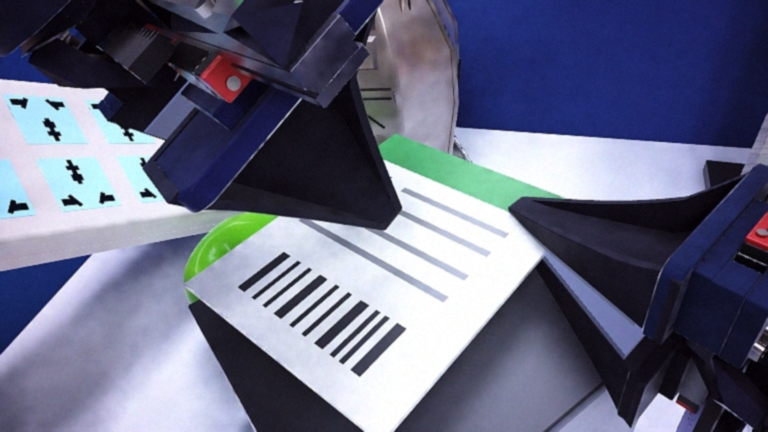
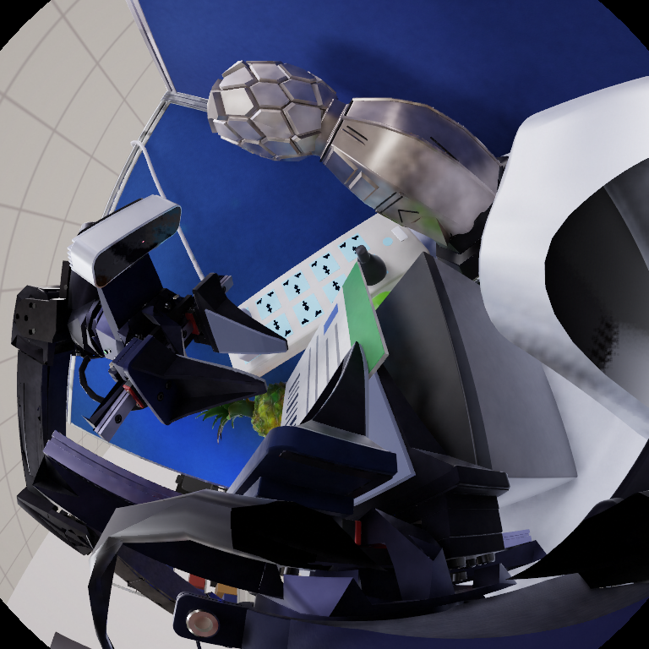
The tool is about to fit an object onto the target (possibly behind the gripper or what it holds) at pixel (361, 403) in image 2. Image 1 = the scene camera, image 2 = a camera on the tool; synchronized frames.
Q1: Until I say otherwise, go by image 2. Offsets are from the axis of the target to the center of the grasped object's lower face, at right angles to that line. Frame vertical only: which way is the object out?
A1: Toward the top

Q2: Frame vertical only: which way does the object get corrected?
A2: Toward the bottom

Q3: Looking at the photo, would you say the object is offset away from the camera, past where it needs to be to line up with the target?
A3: Yes

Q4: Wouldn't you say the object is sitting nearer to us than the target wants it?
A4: No

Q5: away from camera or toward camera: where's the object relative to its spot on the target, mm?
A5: away from camera, 9.3 mm
